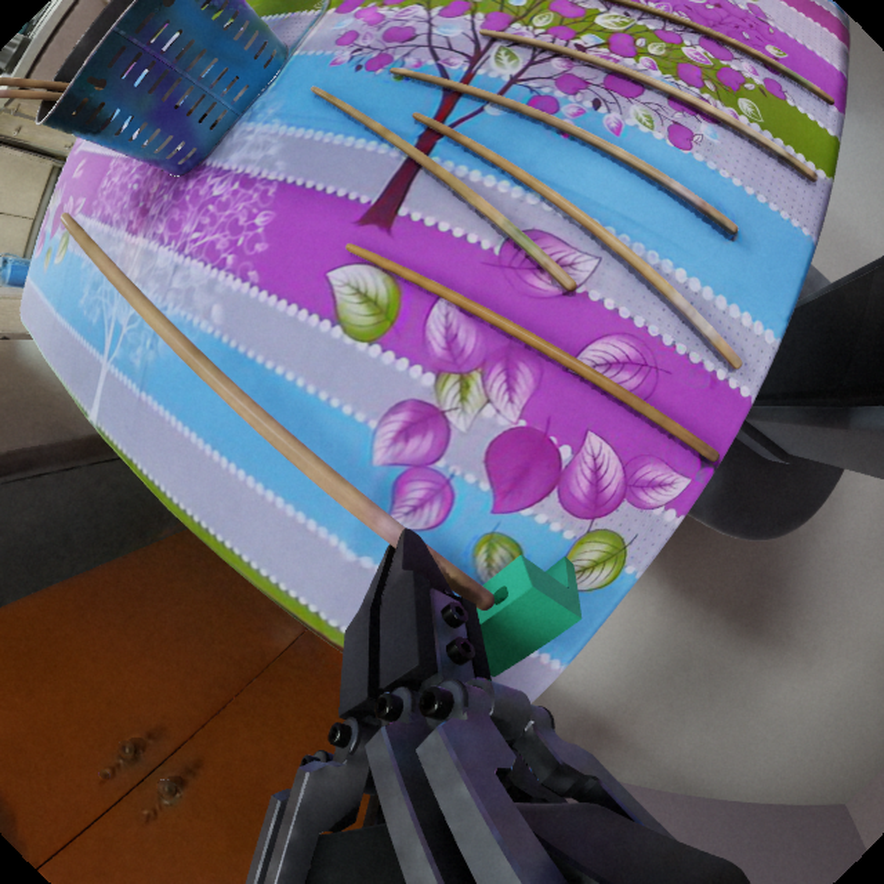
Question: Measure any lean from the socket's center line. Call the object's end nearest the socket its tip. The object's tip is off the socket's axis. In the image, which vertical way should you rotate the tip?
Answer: Up
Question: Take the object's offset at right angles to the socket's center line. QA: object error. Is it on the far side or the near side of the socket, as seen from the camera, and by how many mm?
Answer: Near side, 19.0 mm
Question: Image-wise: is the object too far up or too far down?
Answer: Too far down
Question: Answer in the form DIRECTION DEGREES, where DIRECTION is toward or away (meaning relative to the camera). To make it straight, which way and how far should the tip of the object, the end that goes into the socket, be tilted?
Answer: away 11
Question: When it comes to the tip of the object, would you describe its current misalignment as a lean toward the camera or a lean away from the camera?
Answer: Toward
